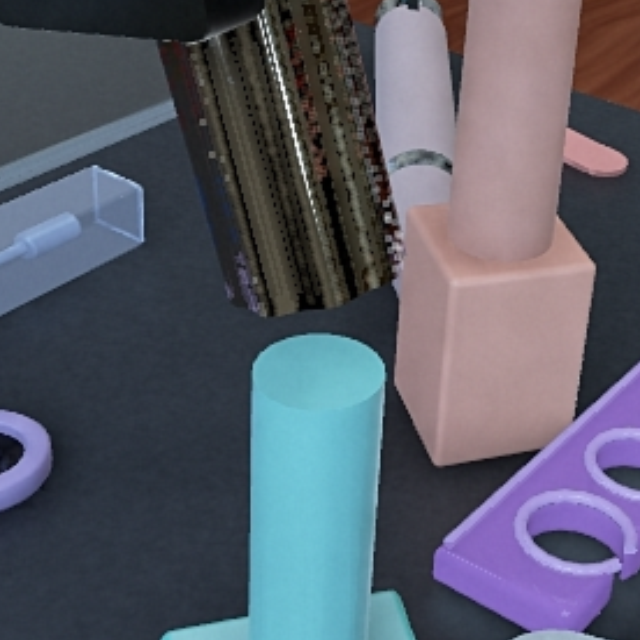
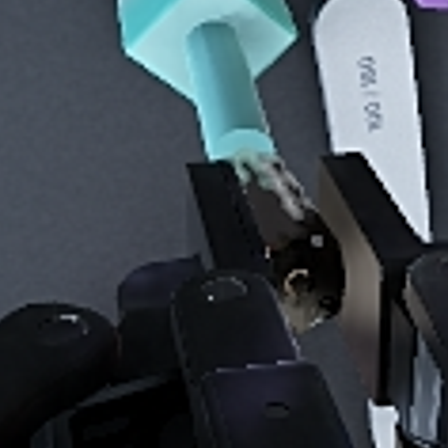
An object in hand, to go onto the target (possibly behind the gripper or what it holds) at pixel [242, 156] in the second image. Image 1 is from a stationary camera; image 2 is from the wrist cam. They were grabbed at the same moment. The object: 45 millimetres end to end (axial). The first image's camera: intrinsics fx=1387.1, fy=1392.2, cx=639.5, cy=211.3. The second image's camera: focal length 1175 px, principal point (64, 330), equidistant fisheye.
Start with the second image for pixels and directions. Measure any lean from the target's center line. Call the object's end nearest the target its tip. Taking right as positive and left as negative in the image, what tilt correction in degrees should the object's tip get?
5°
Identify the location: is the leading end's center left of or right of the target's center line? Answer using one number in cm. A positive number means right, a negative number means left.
0.0
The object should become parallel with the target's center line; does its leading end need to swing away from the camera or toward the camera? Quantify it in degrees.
Toward, 19°
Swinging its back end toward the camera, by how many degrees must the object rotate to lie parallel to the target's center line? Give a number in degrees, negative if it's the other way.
-19
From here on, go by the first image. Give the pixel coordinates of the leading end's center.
(320, 278)
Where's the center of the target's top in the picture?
(319, 370)
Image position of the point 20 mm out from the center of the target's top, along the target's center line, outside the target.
(327, 175)
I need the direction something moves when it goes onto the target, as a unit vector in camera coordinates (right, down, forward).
[-0.14, 0.87, 0.47]
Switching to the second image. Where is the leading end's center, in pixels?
(248, 189)
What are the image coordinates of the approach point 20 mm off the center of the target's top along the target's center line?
(259, 224)
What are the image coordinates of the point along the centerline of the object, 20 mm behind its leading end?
(269, 226)
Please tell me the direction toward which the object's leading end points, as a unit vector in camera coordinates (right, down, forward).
[-0.01, -0.40, 0.92]
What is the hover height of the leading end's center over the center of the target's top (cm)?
1.0 cm
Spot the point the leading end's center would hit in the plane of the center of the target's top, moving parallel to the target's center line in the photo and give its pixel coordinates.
(240, 156)
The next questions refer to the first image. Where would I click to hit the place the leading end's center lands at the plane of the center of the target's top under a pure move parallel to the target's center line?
(316, 372)
